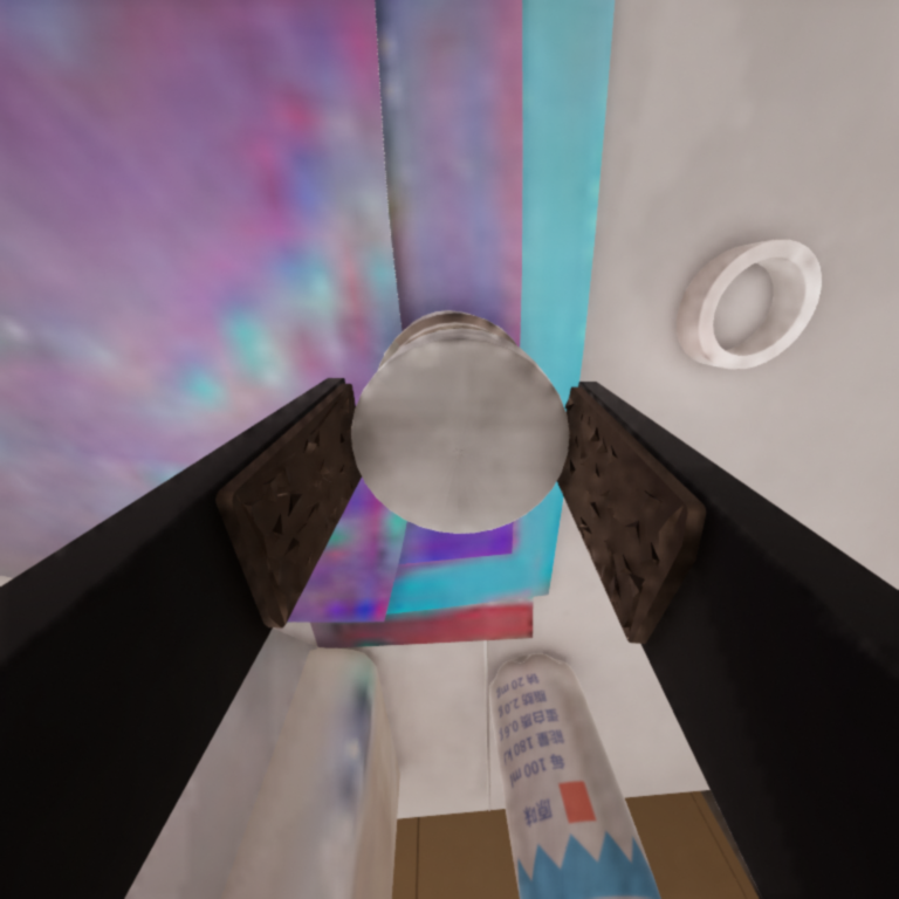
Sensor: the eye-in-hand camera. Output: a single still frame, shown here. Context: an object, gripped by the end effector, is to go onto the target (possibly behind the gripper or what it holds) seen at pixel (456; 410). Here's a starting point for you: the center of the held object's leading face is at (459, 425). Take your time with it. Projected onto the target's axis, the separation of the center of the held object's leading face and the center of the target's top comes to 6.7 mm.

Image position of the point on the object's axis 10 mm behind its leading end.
(458, 442)
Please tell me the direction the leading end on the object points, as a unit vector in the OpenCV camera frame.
[0.04, -0.47, 0.88]
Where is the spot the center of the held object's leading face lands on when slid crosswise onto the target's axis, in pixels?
(458, 417)
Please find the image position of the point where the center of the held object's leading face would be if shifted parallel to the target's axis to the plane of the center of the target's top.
(457, 417)
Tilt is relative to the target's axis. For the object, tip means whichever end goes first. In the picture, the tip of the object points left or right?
right
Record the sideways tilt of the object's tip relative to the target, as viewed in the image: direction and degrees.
Right, 6°
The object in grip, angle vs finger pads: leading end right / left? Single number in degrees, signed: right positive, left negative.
0
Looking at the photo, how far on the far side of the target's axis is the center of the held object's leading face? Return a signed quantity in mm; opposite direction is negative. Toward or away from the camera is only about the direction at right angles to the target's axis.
2.1
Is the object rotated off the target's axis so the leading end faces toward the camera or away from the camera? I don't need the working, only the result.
Toward
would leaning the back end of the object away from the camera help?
no
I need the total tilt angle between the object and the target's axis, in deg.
7
